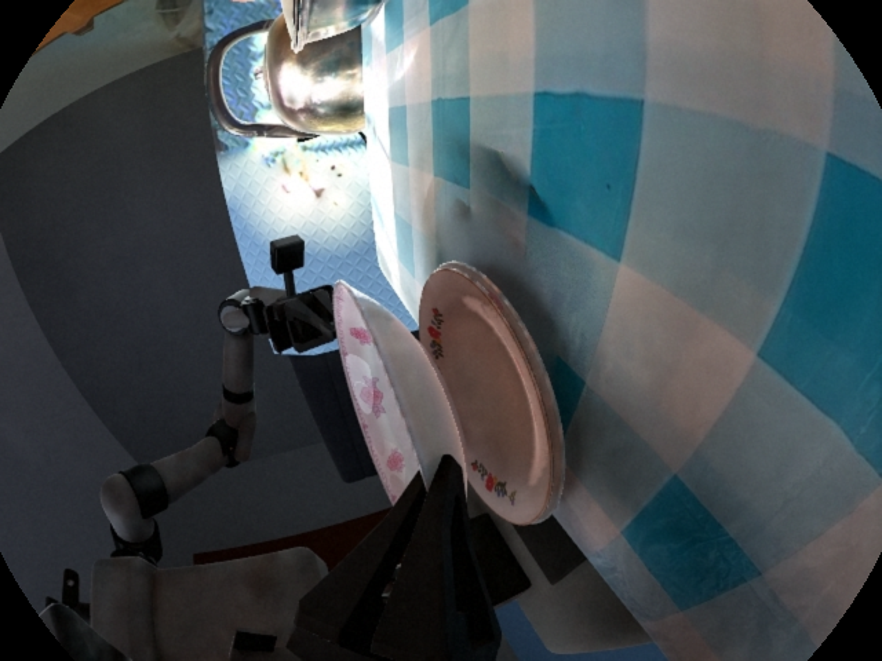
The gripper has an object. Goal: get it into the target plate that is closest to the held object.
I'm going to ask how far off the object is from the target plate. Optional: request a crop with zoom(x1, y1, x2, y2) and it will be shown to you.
zoom(230, 181, 710, 661)
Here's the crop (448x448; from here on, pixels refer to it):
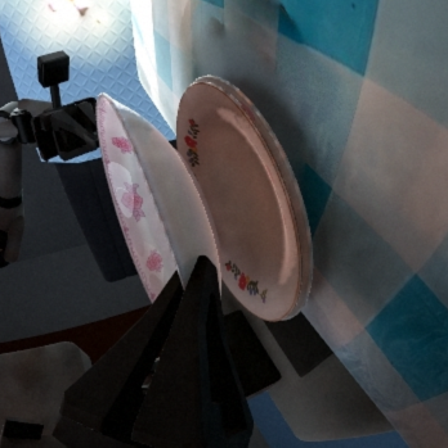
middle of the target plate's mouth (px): (223, 205)
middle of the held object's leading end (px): (184, 217)
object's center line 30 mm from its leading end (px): (141, 231)
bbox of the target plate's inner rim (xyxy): [180, 88, 294, 312]
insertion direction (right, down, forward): [0.92, -0.25, 0.32]
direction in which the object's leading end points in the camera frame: [0.89, -0.25, 0.38]
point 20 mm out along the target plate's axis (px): (196, 214)
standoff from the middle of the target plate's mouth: 28.1 mm
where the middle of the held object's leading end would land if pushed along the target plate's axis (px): (222, 203)

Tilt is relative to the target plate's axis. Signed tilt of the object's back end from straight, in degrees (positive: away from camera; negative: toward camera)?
-4.0°

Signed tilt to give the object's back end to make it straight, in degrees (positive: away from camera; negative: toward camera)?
+4.0°

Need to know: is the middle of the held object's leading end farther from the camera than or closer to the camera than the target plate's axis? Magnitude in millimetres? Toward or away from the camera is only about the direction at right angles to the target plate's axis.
Can't tell exactly from this view: probably between 2.0 mm closer and 9.0 mm farther. A closer look or another angle would help.

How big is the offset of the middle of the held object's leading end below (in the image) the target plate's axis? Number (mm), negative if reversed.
-1.0

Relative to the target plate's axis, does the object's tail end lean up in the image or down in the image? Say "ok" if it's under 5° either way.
ok
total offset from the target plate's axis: 1.7 mm
